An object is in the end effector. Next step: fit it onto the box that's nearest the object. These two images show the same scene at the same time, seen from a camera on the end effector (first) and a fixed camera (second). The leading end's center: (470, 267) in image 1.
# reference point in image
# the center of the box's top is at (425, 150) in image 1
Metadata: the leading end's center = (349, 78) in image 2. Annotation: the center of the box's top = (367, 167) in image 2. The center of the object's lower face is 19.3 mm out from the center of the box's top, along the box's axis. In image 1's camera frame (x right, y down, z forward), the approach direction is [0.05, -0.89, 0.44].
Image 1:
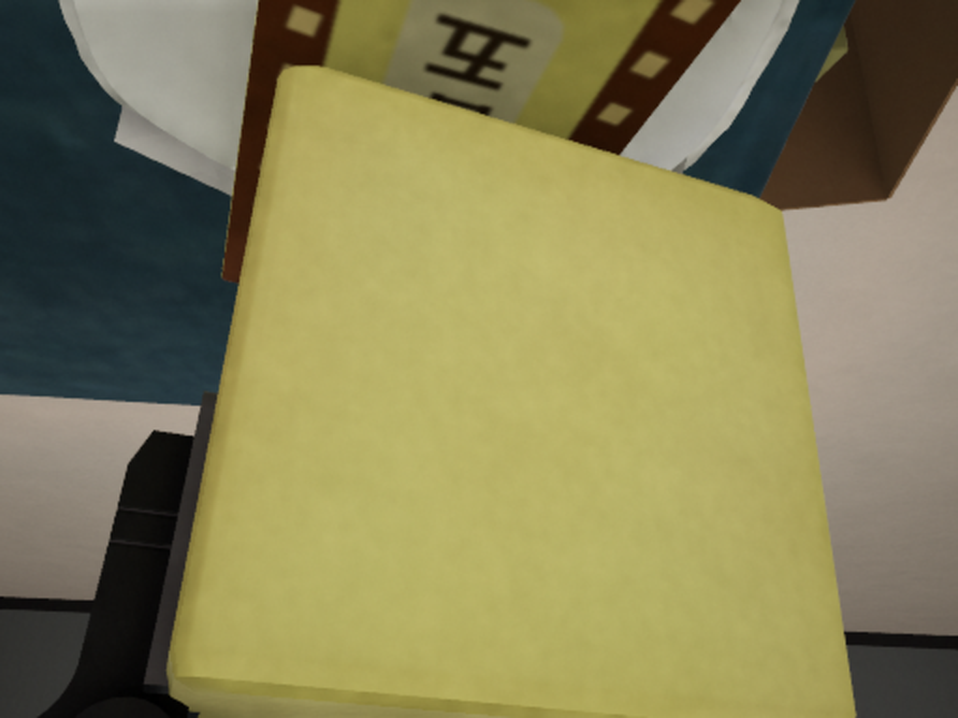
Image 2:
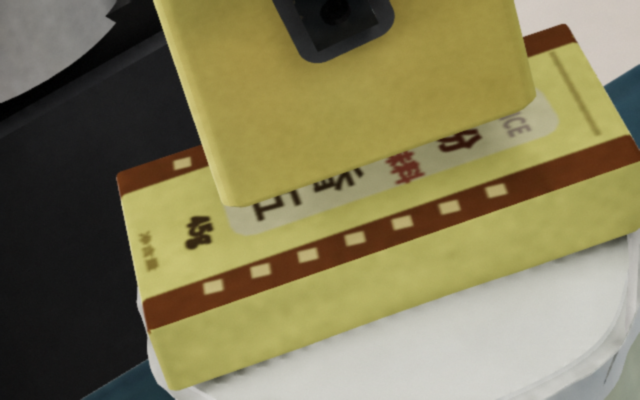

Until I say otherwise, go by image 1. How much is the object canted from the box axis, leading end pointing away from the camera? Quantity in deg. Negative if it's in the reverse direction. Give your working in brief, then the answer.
If it were straight, the object would be seen about 58° from end-on
It's seen about 57° from end-on
Its back end leans 58 - 57 = 1° closer to the camera, so its leading end points farther from the camera
Answer: +1
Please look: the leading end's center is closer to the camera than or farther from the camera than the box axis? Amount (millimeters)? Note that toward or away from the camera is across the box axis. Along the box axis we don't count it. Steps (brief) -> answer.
Image 1: leading end at (470, 267), box at (425, 150)
Image 2: leading end at (349, 78), box at (367, 167)
Let g be the gap along the axis, d the offset away from image 1's camera, and s the offset to the right in image 1
s ≈ 9.3 mm
In image 1 it looks 17.9 mm out along the axis: 0.77 g + 0.64 d - 0.03 s = 17.9
In image 2 it looks 2.1 mm across the axis (right is positive): 0.95 d - 0.3 s = 2.1
Solving: g = 19.3 mm, d = 5.1 mm
Answer: farther, 5.1 mm
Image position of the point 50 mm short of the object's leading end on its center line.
(450, 569)
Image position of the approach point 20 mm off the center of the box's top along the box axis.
(415, 249)
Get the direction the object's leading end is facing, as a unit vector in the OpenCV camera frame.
[0.05, -0.89, 0.45]
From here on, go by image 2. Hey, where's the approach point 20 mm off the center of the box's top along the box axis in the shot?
(347, 103)
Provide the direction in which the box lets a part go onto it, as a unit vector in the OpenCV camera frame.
[0.24, 0.74, 0.62]
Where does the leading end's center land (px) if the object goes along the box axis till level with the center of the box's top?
(367, 139)
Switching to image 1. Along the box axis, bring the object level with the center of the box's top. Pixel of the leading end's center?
(476, 174)
